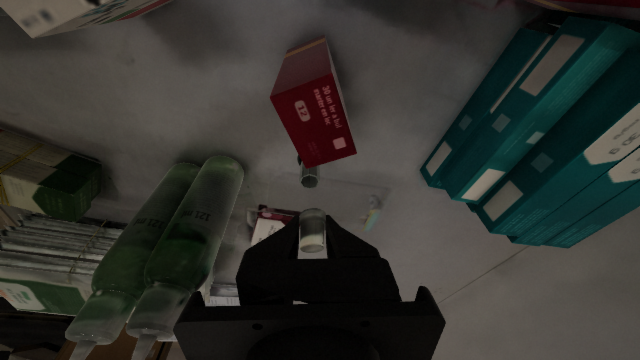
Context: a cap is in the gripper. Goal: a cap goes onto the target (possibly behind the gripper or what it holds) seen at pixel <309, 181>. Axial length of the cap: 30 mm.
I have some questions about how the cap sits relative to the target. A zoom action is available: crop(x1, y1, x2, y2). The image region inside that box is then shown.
crop(260, 140, 380, 260)
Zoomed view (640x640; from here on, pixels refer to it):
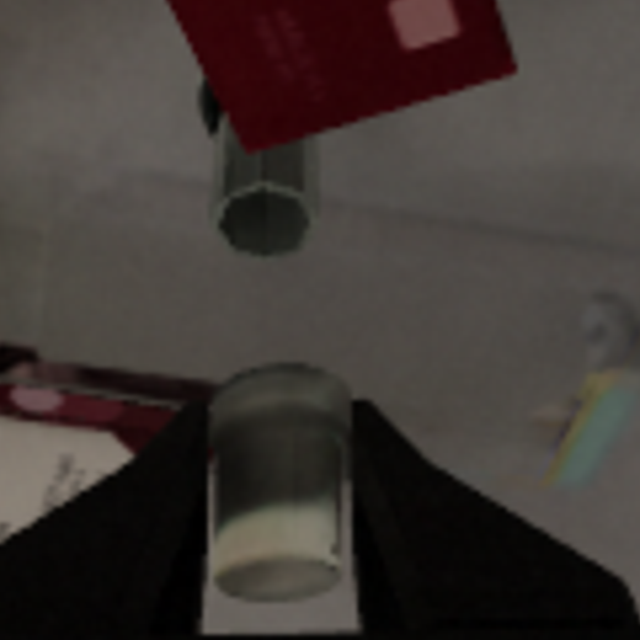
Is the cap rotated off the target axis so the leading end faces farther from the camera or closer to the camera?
Closer
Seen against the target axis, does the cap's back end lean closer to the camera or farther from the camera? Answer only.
Farther
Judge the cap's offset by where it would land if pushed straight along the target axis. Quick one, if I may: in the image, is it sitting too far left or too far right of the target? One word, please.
right
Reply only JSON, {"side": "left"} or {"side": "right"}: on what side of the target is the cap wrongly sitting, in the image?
{"side": "right"}
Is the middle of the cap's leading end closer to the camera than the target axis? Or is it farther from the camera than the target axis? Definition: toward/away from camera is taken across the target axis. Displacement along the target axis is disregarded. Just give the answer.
Farther
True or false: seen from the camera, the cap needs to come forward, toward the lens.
True
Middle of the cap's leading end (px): [281, 395]
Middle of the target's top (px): [264, 223]
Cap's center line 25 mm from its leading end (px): [278, 551]
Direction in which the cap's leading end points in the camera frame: [-0.01, -0.79, 0.61]
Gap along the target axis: 20 mm
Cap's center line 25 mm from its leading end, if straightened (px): [280, 534]
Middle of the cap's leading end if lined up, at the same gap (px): [263, 316]
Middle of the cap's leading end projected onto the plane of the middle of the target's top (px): [281, 302]
